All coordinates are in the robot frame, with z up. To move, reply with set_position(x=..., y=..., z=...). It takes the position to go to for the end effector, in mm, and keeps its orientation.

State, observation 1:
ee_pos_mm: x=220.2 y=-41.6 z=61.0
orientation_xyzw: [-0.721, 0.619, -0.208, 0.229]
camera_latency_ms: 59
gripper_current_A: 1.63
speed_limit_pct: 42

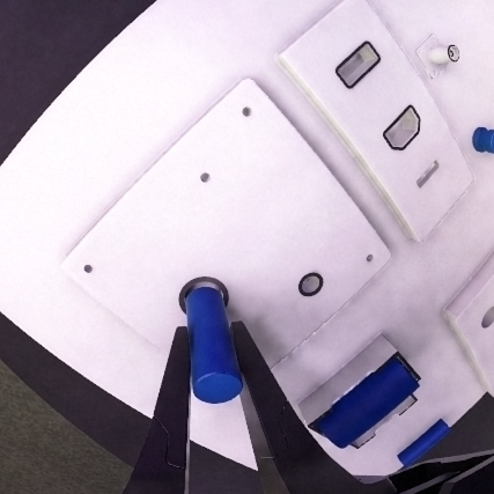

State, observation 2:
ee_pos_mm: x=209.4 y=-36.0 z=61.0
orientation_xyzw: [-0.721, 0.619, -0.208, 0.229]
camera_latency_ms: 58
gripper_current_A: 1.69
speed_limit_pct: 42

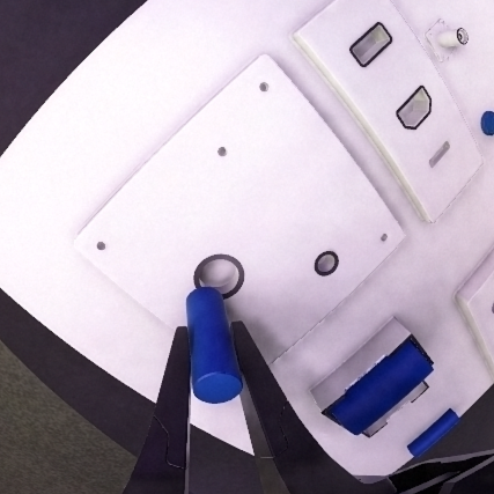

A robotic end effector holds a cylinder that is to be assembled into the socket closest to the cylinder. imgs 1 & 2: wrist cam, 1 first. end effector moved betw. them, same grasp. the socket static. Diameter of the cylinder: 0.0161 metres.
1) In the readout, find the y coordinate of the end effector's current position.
-36.0
